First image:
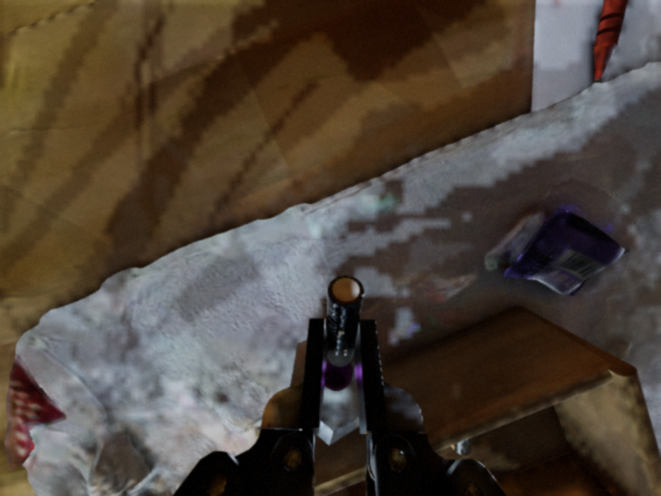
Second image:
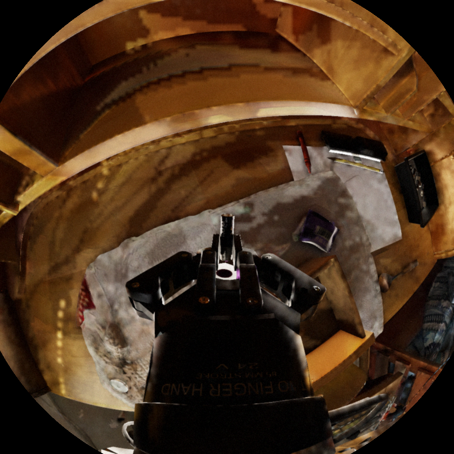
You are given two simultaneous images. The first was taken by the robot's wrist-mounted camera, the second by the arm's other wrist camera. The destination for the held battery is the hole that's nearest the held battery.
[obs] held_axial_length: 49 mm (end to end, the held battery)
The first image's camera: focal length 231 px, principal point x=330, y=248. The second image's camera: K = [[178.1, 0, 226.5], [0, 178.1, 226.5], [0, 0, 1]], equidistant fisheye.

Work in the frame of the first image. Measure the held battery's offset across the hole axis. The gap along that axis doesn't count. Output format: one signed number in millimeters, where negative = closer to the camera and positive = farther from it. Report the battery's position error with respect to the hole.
2
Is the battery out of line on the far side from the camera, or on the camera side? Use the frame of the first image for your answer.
On the far side from the camera, 2 mm.
